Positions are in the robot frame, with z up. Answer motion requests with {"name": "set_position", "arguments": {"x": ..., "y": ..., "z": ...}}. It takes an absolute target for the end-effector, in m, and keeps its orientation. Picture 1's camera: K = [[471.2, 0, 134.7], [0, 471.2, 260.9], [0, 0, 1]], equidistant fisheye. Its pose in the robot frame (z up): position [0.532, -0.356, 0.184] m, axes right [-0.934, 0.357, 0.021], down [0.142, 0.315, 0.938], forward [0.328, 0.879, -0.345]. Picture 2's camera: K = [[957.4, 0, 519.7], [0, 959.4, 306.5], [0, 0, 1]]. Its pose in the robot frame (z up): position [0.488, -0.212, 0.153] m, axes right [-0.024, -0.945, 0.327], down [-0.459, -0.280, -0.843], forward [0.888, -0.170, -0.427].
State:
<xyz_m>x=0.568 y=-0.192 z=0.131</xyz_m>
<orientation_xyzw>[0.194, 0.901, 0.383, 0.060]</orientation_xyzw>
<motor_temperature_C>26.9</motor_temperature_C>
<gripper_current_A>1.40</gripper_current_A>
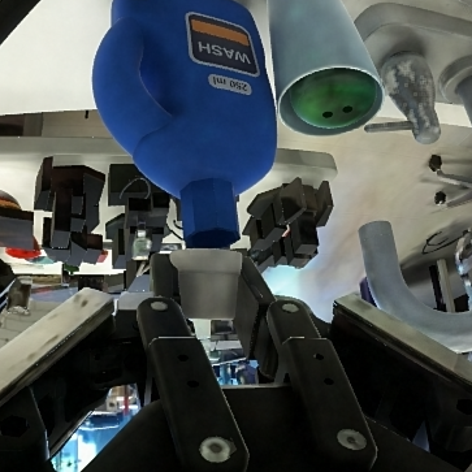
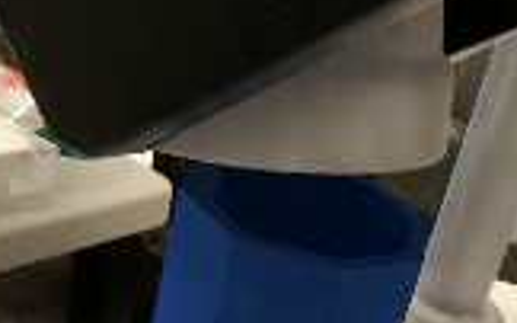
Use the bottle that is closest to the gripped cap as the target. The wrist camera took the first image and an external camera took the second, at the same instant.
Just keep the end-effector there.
{"name": "set_position", "arguments": {"x": 0.568, "y": -0.192, "z": 0.131}}
